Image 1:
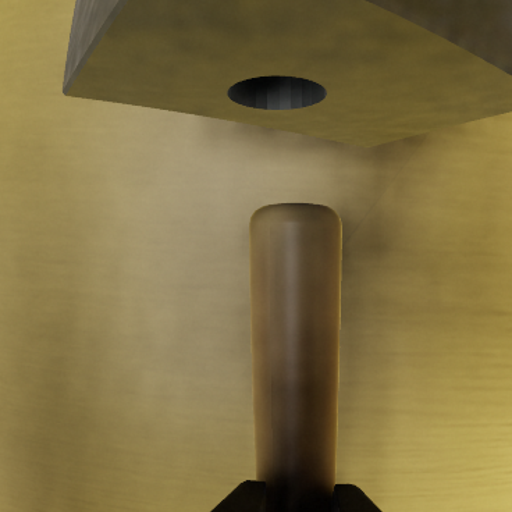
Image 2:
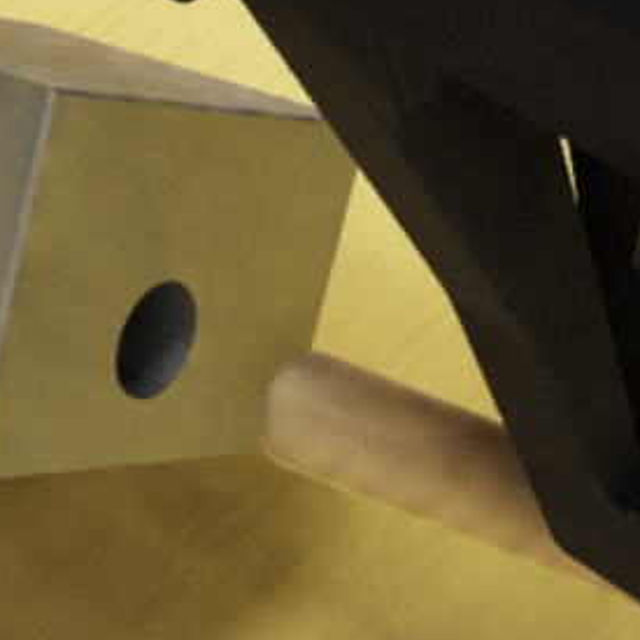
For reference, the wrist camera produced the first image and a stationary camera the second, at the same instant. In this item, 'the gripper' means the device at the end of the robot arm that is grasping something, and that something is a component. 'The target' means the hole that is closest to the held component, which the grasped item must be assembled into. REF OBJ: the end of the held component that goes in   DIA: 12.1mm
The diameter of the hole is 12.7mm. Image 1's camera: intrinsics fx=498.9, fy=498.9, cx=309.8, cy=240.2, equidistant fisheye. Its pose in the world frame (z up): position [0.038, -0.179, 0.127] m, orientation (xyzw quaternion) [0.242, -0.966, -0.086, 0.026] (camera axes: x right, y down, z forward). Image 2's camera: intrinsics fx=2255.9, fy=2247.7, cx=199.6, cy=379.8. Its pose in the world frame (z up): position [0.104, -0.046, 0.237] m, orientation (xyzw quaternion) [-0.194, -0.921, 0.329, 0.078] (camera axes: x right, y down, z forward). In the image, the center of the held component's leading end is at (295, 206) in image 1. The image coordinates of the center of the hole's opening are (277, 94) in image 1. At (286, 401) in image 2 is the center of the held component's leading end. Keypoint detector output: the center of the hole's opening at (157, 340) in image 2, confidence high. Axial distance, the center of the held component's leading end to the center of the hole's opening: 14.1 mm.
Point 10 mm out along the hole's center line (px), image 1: (276, 169)
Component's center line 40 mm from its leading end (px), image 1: (295, 495)
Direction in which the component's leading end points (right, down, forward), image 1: [0.00, -1.00, 0.06]
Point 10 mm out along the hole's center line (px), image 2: (234, 371)
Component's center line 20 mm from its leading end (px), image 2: (451, 468)
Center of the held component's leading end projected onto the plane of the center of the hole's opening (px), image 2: (178, 358)
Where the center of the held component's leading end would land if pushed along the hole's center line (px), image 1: (295, 104)
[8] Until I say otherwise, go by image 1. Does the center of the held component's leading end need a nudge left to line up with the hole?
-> Yes
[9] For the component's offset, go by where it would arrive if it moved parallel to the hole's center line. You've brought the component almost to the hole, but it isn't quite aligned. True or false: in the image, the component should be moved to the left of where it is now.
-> True
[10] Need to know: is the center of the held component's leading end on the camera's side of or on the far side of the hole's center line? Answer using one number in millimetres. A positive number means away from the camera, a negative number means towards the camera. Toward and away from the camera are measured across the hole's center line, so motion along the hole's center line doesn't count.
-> +4.2
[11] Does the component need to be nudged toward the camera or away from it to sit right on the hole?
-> Toward it
